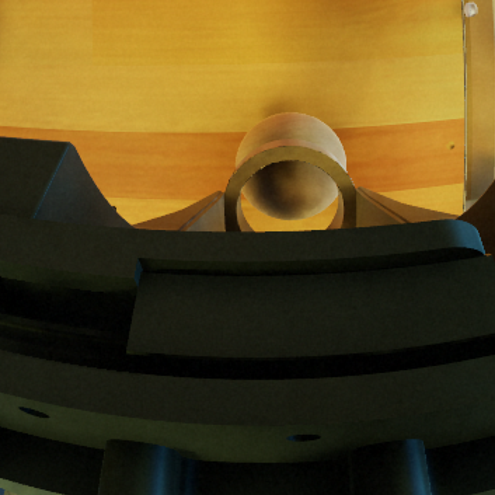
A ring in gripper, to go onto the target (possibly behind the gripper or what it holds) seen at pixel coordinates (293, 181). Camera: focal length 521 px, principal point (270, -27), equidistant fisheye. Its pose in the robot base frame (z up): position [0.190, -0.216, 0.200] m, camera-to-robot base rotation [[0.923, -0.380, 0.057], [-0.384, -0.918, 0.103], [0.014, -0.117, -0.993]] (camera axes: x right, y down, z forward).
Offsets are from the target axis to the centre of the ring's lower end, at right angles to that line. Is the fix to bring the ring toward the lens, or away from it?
Toward the lens, 5.1 mm.
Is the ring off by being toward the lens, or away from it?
Away from the lens, 5.1 mm.
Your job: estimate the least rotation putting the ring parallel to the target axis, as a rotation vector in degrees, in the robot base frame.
[4, 0, 0]
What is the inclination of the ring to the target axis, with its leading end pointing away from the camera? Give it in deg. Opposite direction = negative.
4.3
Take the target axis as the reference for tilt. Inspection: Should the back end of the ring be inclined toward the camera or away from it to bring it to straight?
The back end should be inclined 4.3° away from the camera.
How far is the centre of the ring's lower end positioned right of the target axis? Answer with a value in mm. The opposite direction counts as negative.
-2.5
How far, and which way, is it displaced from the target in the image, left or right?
2.5 mm left
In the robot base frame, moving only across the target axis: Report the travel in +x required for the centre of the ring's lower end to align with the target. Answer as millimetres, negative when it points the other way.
3.5
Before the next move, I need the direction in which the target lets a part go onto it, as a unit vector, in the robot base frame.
[0.00, 0.00, -1.00]
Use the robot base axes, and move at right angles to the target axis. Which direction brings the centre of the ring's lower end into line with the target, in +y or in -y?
+y
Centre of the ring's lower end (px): (289, 199)
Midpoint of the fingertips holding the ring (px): (286, 200)
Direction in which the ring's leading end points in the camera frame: [0.02, 0.19, 0.98]
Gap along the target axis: 3.2 mm
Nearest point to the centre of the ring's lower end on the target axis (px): (294, 183)
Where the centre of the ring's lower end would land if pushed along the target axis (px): (289, 196)
